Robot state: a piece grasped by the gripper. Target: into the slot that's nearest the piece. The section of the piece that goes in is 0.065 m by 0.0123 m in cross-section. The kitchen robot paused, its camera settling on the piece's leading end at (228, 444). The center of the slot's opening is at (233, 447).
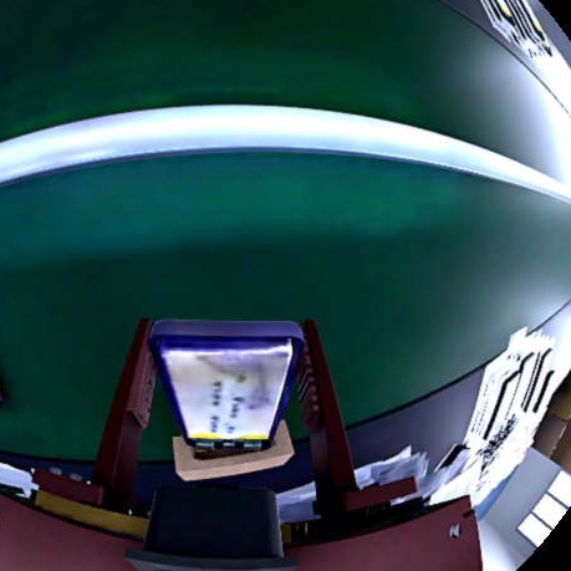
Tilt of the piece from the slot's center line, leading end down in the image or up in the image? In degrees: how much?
down, 4.2°
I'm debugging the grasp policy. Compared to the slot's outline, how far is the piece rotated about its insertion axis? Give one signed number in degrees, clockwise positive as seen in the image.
11.1°
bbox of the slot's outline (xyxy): [190, 433, 275, 459]
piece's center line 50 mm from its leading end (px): (227, 420)
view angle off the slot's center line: 14.1°
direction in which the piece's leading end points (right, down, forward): [0.00, 0.80, 0.60]
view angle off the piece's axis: 18.8°
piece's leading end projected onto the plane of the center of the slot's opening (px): (228, 444)
